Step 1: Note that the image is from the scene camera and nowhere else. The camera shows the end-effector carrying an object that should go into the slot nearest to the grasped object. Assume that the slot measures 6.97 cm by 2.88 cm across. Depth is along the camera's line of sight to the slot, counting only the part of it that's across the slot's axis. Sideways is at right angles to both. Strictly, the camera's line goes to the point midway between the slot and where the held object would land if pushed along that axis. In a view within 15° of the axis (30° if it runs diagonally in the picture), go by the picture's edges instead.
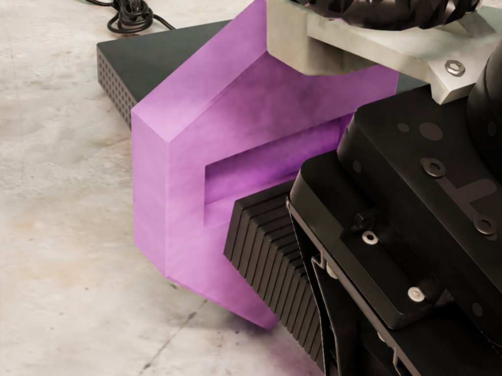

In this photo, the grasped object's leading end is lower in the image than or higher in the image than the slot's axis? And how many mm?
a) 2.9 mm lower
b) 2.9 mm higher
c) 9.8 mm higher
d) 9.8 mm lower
a

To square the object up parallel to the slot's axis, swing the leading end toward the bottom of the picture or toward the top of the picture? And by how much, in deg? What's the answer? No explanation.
Down, 5 degrees

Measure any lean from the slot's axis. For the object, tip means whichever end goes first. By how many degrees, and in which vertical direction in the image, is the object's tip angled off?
5° up

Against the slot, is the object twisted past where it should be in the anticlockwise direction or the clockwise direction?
clockwise

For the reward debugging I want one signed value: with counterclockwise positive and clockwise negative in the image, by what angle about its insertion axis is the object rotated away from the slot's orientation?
-2°

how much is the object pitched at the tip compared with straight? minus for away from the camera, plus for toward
+7°

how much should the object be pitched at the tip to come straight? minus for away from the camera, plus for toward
-7°
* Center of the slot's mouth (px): (286, 168)
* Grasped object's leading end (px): (308, 197)
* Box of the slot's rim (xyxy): [203, 107, 365, 232]
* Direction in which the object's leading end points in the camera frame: [-0.57, -0.62, 0.54]
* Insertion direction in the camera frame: [-0.58, -0.51, 0.64]
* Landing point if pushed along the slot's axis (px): (280, 173)
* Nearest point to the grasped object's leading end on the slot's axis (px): (314, 191)
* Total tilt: 9 degrees
